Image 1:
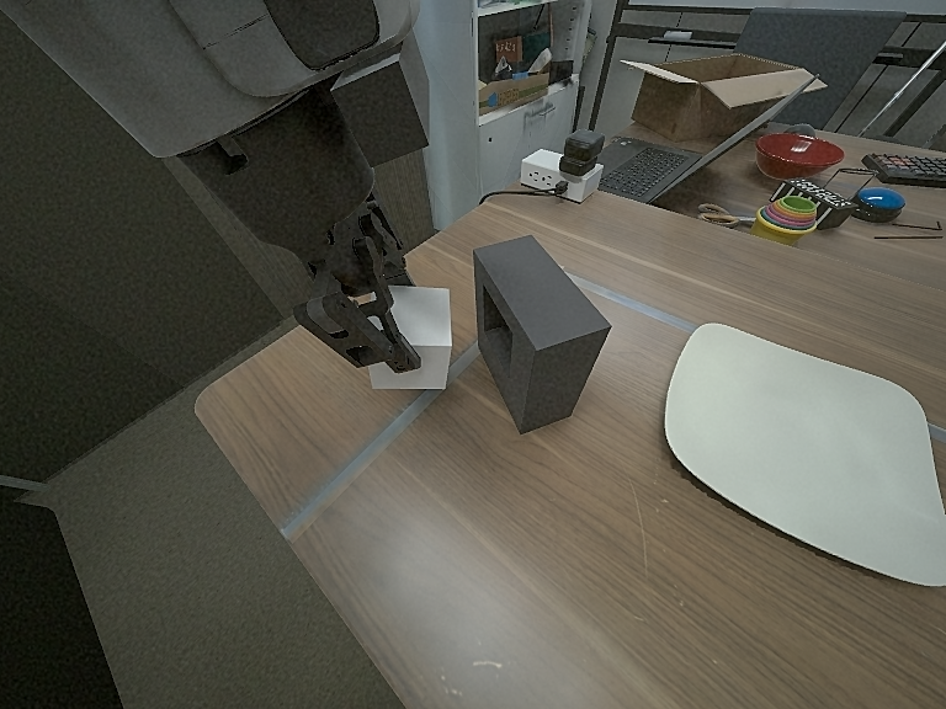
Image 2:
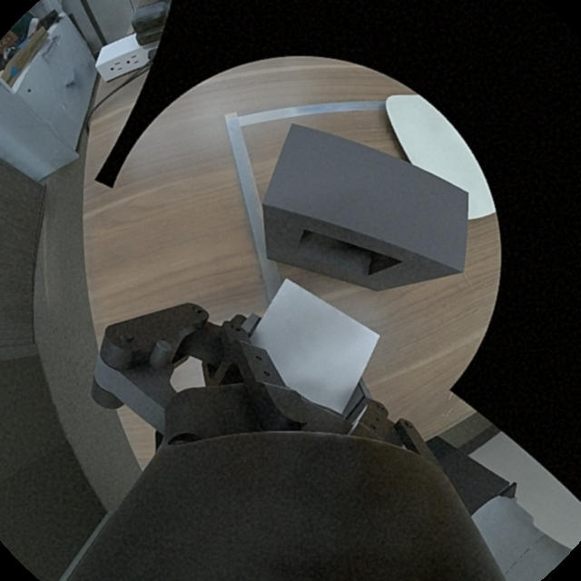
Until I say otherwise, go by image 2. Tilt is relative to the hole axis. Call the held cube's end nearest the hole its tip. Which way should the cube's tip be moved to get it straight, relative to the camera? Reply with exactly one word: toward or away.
toward
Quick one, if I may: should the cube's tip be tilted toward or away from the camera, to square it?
Toward
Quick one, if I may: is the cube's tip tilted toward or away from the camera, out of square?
Away
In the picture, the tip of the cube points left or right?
right
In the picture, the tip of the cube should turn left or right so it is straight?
left
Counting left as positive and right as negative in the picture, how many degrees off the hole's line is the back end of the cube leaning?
12.3°
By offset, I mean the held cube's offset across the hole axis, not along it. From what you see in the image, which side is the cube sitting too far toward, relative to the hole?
The left
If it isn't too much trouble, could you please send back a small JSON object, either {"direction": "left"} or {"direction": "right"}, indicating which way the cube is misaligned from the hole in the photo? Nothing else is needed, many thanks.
{"direction": "left"}
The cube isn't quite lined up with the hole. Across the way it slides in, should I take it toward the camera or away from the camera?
away
